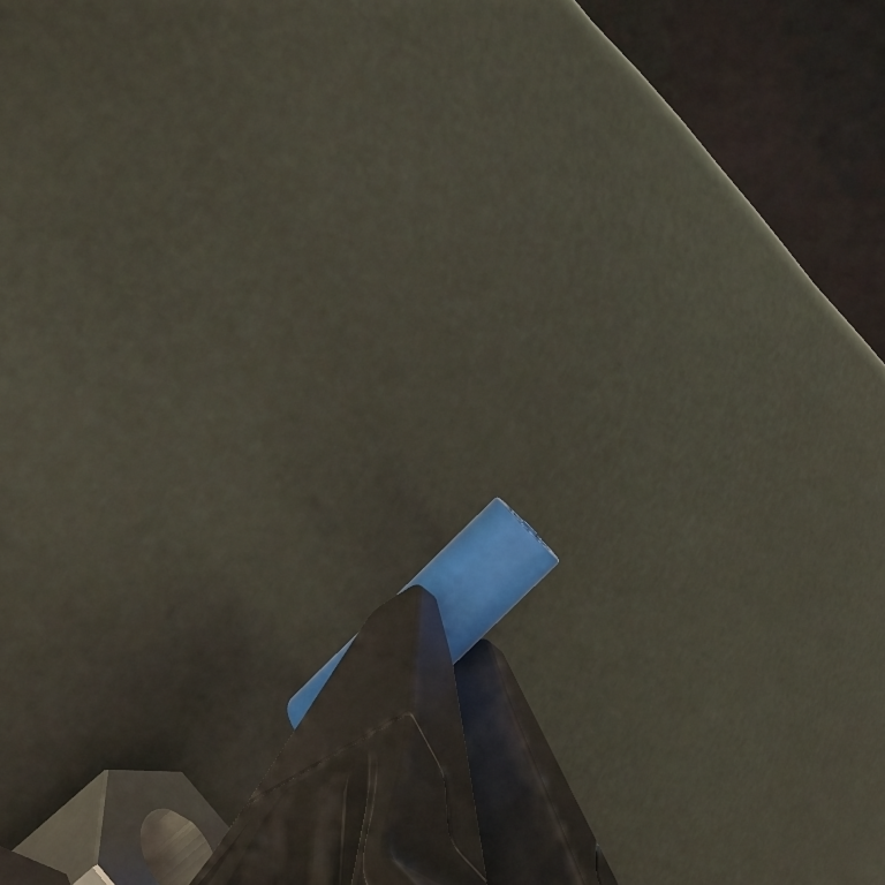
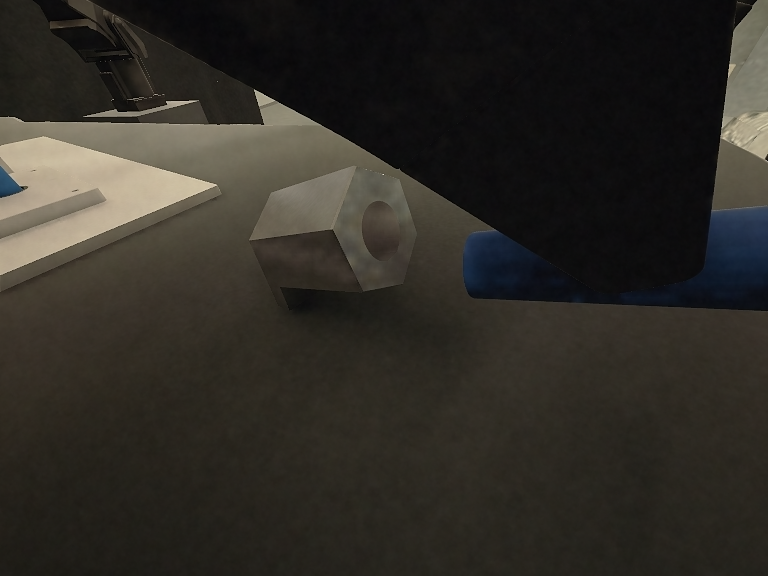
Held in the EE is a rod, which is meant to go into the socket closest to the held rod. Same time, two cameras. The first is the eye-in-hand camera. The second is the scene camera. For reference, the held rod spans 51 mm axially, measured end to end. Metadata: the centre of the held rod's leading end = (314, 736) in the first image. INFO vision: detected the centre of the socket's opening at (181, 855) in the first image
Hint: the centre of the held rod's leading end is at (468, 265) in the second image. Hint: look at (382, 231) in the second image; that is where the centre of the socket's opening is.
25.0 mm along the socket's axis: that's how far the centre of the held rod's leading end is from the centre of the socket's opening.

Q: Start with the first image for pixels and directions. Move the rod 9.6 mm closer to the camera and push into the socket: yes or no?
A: No. Swing the rod's rear end 4 degrees down in the image, pivoting on its leading end. Then make that move, and push it straight in.
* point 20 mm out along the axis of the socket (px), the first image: (274, 775)
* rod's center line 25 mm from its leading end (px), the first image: (419, 634)
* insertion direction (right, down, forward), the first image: [-0.75, 0.66, 0.06]
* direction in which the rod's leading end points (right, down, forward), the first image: [-0.71, 0.70, 0.06]
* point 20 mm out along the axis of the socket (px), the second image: (449, 224)
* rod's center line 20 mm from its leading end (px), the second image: (578, 263)
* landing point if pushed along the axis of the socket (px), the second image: (382, 266)
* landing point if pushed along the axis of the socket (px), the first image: (205, 830)
